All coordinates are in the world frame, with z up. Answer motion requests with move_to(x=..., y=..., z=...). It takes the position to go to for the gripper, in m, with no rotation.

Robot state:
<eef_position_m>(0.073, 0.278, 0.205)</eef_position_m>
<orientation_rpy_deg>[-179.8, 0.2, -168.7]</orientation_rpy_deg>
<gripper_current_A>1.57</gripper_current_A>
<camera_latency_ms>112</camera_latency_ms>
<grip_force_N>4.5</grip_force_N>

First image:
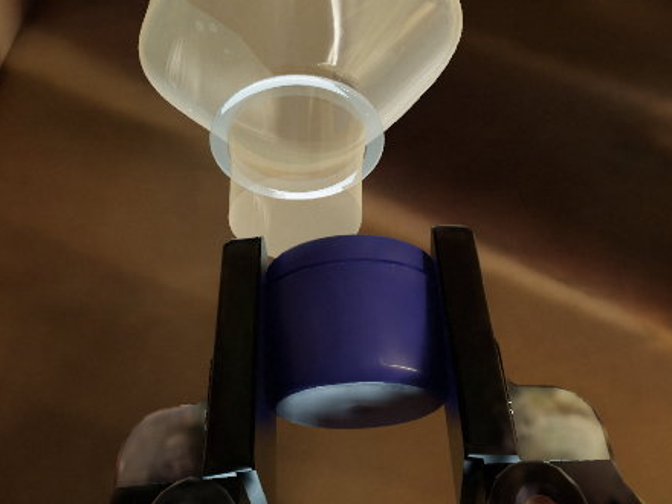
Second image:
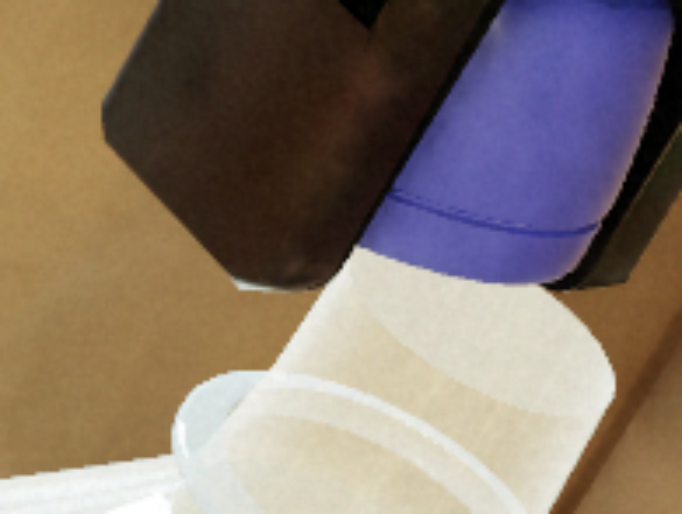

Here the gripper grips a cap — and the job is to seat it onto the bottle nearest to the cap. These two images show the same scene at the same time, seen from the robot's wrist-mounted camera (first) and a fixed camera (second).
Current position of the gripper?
(0.073, 0.278, 0.205)

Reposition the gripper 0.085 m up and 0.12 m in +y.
move_to(x=0.073, y=0.398, z=0.290)
